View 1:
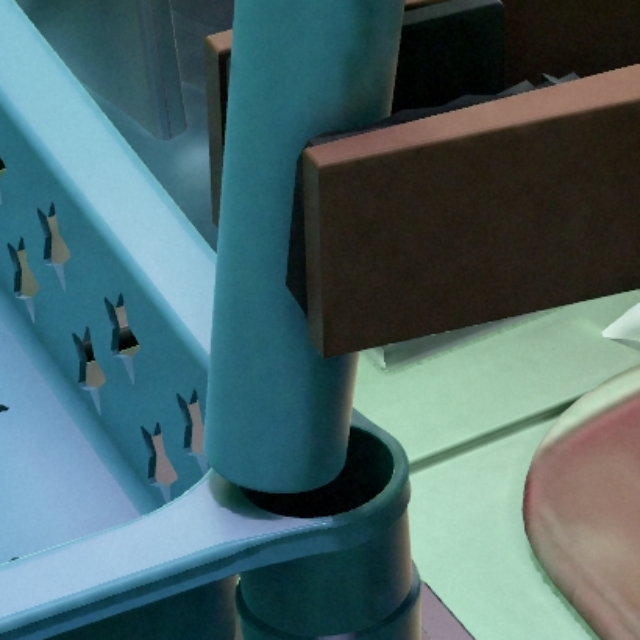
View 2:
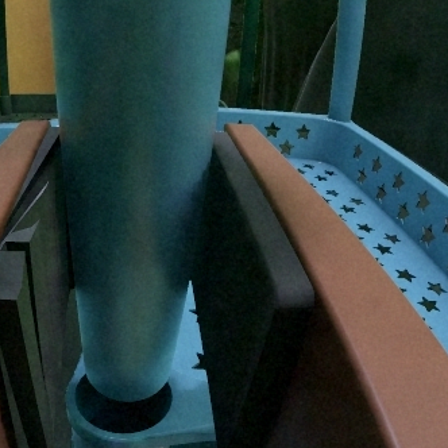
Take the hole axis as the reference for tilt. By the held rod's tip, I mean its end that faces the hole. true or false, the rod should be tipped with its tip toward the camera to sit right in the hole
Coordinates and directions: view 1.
false

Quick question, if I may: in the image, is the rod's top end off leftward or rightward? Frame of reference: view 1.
It is off 10° rightward.

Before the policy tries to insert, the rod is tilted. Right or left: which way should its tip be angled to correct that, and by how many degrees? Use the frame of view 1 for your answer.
Right, 10 degrees

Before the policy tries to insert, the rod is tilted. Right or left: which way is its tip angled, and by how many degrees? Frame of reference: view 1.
Left, 10 degrees

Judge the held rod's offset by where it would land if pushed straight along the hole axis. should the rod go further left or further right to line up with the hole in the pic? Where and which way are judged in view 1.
further right

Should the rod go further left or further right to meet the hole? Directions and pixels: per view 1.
right

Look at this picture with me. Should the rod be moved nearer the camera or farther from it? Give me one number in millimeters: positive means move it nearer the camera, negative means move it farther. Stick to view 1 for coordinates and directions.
-1 mm

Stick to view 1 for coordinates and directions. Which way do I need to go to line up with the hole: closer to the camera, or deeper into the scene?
Deeper into the scene.
